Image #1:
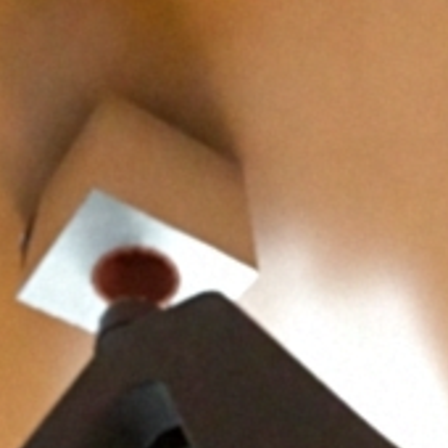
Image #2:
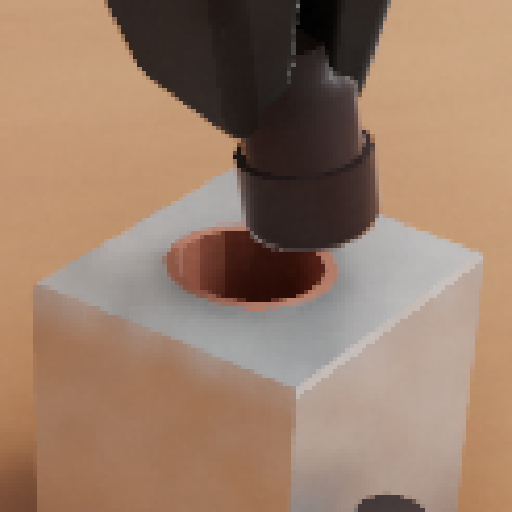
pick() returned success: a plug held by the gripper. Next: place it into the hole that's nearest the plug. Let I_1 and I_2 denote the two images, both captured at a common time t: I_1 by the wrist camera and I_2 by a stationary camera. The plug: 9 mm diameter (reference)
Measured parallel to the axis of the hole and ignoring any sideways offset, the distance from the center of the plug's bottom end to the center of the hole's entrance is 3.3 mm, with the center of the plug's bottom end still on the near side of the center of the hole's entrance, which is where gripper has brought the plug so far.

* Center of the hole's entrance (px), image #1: (136, 280)
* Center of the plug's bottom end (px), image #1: (134, 323)
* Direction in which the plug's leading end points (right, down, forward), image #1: [0.00, -0.51, 0.86]
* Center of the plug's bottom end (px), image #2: (314, 226)
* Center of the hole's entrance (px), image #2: (251, 265)
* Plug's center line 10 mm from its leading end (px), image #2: (295, 85)
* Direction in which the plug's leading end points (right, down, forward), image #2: [0.04, 0.79, 0.61]
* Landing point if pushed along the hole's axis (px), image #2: (311, 271)
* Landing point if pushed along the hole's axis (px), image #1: (135, 303)

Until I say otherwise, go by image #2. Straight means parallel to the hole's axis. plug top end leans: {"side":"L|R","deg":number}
{"side":"L","deg":10}

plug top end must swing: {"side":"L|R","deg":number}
{"side":"R","deg":10}

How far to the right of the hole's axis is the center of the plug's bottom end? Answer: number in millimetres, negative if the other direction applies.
4.0

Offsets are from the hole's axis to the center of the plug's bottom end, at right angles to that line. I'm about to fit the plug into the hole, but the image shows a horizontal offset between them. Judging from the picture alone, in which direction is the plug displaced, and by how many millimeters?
Right, 4.0 mm.

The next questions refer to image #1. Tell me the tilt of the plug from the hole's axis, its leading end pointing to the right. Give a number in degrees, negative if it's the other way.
1
